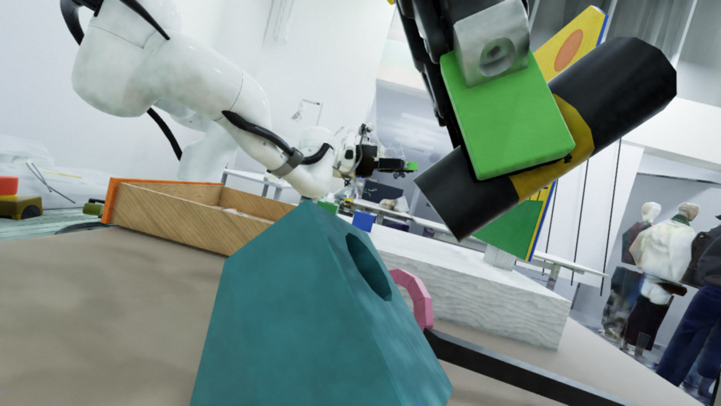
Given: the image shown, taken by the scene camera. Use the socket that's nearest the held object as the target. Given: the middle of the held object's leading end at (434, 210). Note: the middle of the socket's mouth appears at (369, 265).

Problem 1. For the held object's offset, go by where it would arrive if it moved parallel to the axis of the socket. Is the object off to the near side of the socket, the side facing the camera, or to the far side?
far
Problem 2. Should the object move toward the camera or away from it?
toward
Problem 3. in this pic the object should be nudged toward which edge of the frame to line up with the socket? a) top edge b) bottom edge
b
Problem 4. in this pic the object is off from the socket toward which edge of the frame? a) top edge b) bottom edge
a
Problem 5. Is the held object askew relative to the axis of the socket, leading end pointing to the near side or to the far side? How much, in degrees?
0°
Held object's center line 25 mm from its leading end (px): (498, 166)
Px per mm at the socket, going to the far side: 0.8
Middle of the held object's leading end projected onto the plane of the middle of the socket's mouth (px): (366, 256)
